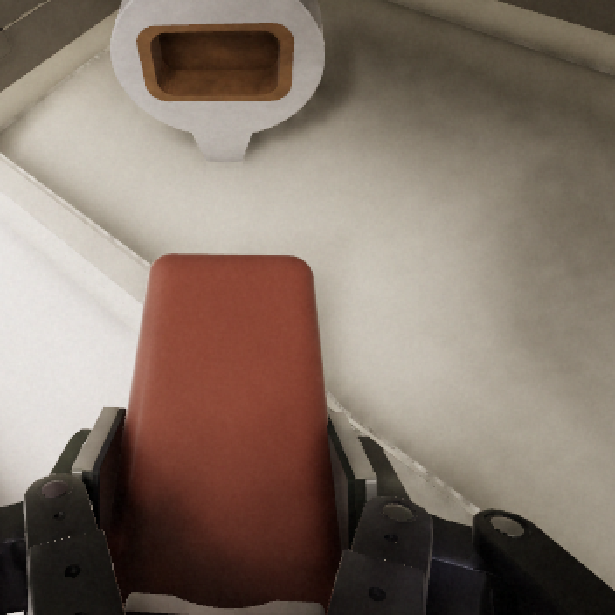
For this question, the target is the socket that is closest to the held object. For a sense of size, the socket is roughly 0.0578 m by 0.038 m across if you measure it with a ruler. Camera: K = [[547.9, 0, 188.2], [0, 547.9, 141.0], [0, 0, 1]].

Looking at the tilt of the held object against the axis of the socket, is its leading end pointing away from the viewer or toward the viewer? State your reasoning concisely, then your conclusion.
If it were straight, the held object would be seen about 62° from end-on
It's seen about 56° from end-on
Its rear end leans 62 - 56 = 6° toward the viewer, so its leading end points away from the viewer
Answer: away
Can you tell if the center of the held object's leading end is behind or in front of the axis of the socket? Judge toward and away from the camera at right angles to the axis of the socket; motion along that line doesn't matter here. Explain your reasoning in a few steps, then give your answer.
Leading end at (231, 274), socket at (215, 65)
Gap along the axis ≈ 99.9 mm
Pushed straight in, it lands at (242, 83)
Its miss has a component of 16.0 px away from the viewer
Scale that way ≈ 1.62 px/mm
Offset = 16.0 / 1.62 = 9.9 mm
Answer: behind
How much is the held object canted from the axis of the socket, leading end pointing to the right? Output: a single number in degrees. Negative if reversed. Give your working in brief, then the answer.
Leading end at (231, 274)
50 mm back along its center line: (227, 424)
If it were straight, that would be at (222, 429)
The difference has a component of 3.8 px to the right
At about 3.48 px/mm, that's 3.8 / 3.48 = 1.1 mm
Its rear end leans asin(1.1 / 50) = 1° that way, so its leading end points to the left
Answer: -1
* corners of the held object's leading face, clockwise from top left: (159, 249), (302, 251), (298, 298), (168, 295)
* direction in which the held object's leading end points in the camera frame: [0.08, -0.68, 0.73]
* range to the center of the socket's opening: 25.5 cm
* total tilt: 6 deg
